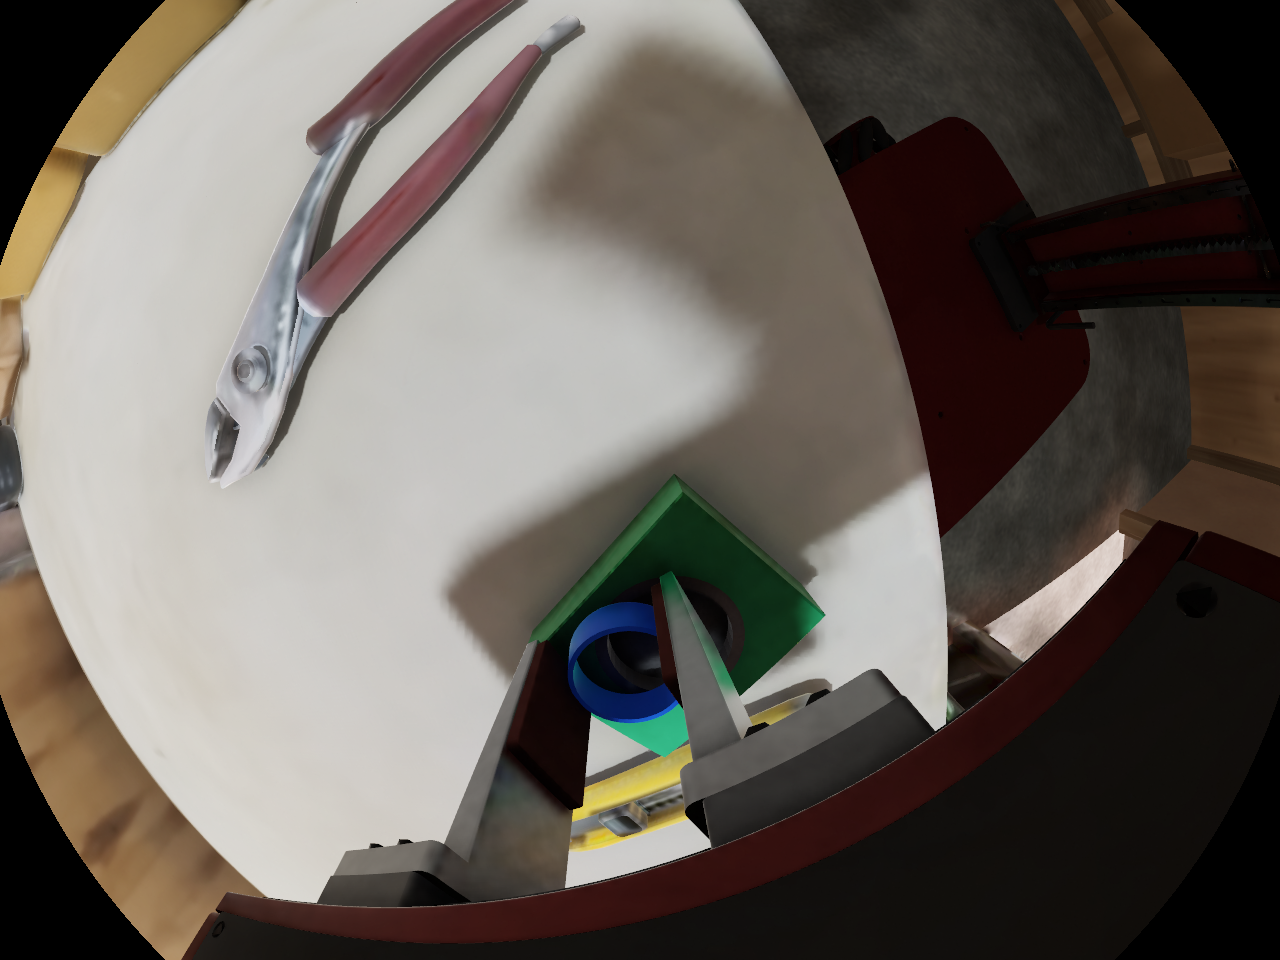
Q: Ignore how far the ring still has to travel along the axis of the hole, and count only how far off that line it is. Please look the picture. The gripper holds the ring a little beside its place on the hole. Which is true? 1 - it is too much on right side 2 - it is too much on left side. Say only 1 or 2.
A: 2
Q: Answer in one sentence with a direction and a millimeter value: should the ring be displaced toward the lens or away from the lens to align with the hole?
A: It should be displaced 1.7 mm toward the lens.
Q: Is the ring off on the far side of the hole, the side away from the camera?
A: Yes
